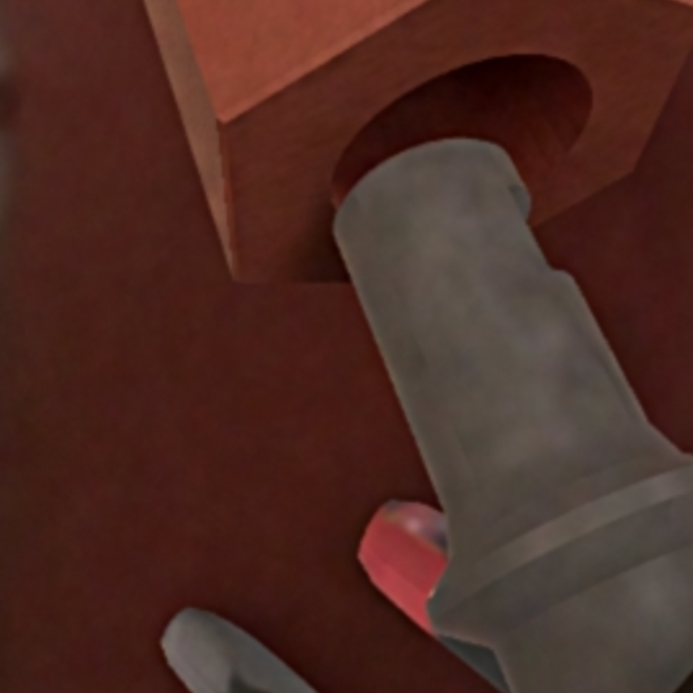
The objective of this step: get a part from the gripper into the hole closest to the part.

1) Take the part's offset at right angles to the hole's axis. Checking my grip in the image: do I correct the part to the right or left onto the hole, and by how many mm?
Right, 5 mm
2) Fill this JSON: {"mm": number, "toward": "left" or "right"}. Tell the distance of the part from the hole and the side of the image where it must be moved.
{"mm": 5, "toward": "right"}
